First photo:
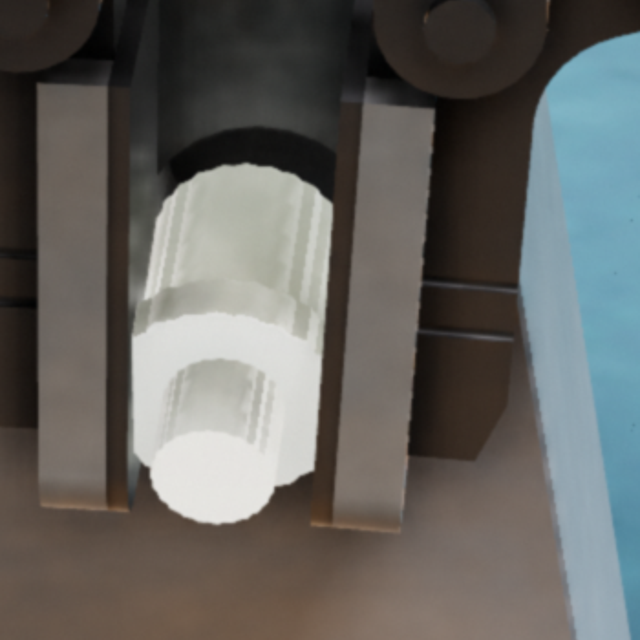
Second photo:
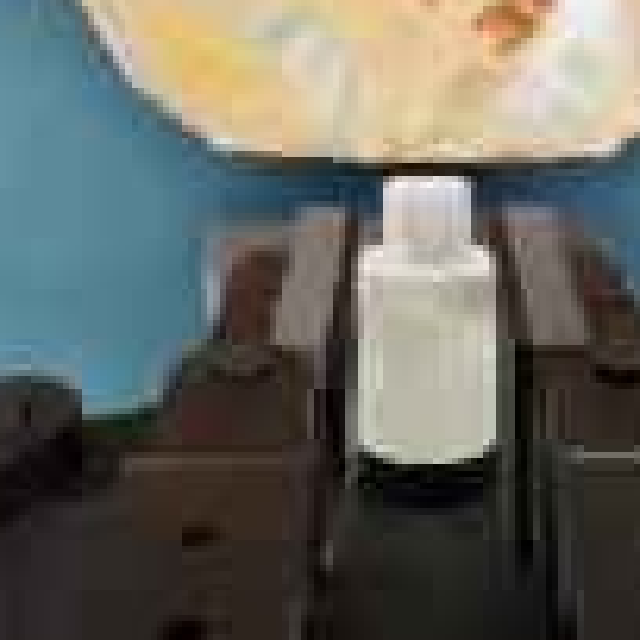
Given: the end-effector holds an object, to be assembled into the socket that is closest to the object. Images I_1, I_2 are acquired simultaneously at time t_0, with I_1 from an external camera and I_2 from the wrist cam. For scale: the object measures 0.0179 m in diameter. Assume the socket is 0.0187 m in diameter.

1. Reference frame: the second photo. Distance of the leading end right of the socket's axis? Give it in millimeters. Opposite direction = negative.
0
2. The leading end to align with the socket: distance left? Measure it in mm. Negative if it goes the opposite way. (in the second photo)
0
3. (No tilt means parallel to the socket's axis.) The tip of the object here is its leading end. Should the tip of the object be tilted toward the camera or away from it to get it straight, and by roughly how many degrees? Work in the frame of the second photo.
Away from the camera, 13°
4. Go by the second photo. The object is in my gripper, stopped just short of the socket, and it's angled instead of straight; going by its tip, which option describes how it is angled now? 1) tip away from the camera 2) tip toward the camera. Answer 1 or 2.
2
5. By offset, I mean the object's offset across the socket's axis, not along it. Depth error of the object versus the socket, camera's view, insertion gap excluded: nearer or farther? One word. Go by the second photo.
nearer
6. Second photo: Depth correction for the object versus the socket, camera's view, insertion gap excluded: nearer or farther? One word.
farther
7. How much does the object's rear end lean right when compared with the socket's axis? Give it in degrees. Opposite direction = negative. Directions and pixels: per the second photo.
-1
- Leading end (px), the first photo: x=252, y=233
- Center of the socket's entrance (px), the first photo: x=261, y=237
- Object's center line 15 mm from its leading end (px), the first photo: x=231, y=361
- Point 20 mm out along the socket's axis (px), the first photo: x=233, y=356
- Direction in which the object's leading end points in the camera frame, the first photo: [0.15, -0.66, 0.73]
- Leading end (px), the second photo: x=425, y=441
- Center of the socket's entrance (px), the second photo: x=420, y=460
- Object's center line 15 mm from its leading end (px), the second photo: x=427, y=303
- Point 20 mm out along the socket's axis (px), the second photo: x=424, y=294
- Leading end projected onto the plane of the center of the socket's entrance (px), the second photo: x=424, y=471
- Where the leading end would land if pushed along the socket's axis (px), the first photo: x=257, y=212
